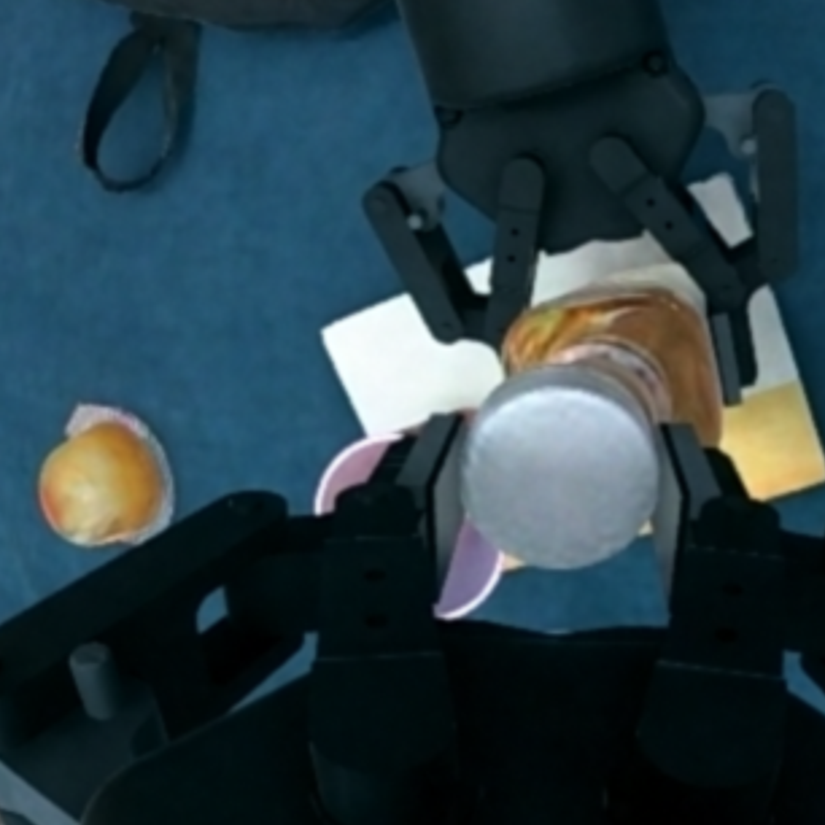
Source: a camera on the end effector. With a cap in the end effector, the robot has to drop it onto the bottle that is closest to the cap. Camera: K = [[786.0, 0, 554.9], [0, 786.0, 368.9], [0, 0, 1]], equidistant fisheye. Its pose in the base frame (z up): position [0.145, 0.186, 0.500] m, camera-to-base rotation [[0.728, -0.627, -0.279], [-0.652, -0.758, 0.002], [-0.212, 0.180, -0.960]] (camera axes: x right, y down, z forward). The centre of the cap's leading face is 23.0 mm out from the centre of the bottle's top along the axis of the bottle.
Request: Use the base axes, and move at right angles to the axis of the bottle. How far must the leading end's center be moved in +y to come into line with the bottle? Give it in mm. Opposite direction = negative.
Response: -2

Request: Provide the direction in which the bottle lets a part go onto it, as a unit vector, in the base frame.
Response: [0.00, 0.00, -1.00]

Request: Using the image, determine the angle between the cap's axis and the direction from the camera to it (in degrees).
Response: 22

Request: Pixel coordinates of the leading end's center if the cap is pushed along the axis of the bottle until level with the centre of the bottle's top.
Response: [580, 423]

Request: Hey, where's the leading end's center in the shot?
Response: [560, 450]

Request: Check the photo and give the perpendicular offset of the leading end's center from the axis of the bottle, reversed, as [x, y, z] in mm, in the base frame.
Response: [0.2, -2.4, 0.0]

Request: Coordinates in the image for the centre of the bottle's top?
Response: [587, 431]

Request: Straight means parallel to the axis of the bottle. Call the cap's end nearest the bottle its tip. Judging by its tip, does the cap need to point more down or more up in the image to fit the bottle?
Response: down

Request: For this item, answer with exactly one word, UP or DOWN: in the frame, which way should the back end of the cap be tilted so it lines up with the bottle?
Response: UP

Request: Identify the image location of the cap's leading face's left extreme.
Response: [468, 451]

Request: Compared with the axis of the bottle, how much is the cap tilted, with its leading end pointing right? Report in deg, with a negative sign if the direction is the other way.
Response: -11

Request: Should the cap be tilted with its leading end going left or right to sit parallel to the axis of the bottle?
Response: Right

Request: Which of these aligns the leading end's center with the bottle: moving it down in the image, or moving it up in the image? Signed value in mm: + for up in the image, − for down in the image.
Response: -2

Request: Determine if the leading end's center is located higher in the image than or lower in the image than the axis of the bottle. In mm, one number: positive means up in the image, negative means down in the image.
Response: 2

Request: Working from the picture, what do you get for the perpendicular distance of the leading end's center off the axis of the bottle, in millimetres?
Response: 2
